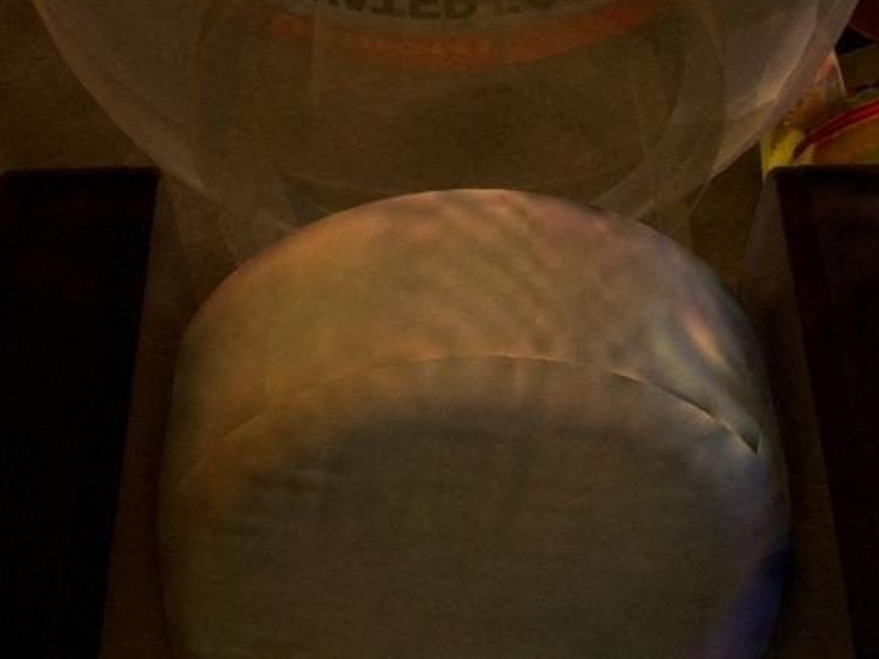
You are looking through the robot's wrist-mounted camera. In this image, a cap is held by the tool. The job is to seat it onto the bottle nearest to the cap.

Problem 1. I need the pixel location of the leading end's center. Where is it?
[470, 422]

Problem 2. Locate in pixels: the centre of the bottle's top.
[461, 246]

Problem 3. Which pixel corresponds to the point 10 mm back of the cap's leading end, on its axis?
[476, 593]

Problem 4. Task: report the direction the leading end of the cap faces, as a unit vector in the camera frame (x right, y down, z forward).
[-0.06, -0.58, 0.81]

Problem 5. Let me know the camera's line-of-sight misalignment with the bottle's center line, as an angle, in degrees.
45°

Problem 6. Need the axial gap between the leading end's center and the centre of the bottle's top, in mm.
7.1 mm

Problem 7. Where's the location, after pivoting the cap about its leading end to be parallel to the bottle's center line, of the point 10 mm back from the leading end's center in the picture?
[476, 603]

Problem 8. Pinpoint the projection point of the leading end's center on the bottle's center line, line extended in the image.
[465, 355]

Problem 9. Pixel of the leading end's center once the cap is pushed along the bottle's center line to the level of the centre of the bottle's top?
[467, 313]

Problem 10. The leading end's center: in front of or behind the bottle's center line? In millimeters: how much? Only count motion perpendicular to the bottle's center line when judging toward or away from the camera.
behind, 4.8 mm

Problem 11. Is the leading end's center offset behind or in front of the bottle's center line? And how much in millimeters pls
behind, 4.8 mm

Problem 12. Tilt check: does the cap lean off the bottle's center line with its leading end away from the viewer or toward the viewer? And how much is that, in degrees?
away, 4°

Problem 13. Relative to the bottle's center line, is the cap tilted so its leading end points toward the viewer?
no

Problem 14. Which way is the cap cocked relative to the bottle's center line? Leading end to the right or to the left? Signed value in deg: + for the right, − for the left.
0
